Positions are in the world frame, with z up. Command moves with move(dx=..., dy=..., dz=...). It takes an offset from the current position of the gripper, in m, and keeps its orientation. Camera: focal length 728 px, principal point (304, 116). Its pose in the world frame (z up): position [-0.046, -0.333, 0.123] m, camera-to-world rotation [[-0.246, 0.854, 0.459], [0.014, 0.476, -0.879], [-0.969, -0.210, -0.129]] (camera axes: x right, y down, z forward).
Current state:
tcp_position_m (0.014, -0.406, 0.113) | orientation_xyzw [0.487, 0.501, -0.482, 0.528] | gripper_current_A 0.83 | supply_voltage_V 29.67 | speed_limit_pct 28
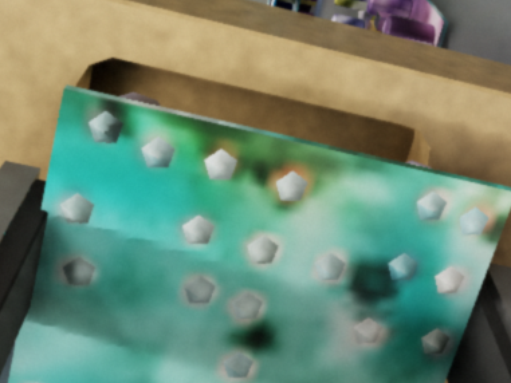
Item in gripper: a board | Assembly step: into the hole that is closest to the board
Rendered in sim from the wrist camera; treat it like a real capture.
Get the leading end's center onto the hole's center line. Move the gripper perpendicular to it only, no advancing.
move(dx=0.000, dy=0.000, dz=0.002)
